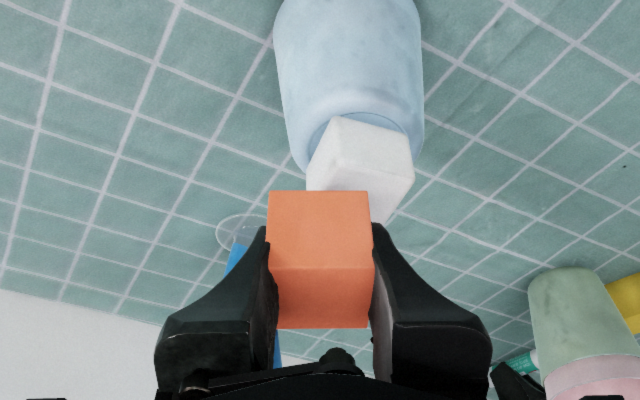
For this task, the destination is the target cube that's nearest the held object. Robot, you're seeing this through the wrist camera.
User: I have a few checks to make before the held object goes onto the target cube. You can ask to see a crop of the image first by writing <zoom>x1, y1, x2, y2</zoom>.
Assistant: <zoom>190, 90, 490, 390</zoom>
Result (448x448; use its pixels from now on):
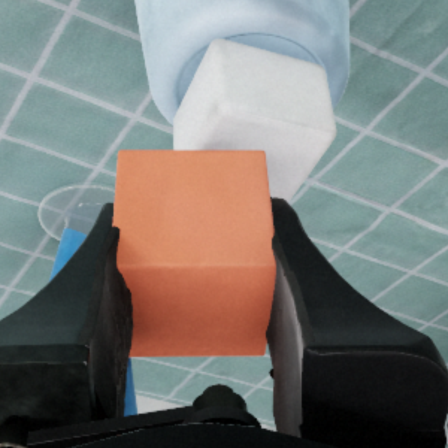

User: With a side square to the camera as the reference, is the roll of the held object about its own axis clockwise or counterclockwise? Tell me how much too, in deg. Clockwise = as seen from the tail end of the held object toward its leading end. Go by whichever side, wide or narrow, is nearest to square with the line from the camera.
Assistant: 1 degree clockwise

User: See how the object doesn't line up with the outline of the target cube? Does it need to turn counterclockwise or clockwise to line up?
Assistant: clockwise

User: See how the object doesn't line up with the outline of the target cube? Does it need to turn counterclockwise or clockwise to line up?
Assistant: clockwise

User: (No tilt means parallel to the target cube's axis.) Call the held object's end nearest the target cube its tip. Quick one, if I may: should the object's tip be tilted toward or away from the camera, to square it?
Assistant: Toward

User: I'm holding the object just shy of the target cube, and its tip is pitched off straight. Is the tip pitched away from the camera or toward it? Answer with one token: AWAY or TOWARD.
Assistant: AWAY

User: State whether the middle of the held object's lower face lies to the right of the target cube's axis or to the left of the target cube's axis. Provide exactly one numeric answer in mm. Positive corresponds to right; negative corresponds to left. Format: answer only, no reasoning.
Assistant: -17

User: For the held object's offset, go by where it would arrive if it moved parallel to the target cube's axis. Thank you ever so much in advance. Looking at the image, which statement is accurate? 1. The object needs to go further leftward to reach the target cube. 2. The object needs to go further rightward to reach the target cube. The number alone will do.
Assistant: 2

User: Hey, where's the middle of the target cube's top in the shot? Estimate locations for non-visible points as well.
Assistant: [253, 164]

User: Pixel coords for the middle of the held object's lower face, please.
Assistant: [190, 198]

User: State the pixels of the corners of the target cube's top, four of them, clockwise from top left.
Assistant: [218, 107], [339, 136], [283, 213], [173, 190]

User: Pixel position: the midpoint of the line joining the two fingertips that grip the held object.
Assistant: [191, 240]

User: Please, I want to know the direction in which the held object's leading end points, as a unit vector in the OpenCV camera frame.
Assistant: [-0.01, -0.71, 0.71]

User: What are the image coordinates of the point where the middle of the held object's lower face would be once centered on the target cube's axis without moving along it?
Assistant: [256, 197]

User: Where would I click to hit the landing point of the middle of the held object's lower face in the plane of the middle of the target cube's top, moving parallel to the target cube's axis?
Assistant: [189, 166]

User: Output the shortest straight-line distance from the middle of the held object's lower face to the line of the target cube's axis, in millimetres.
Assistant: 17
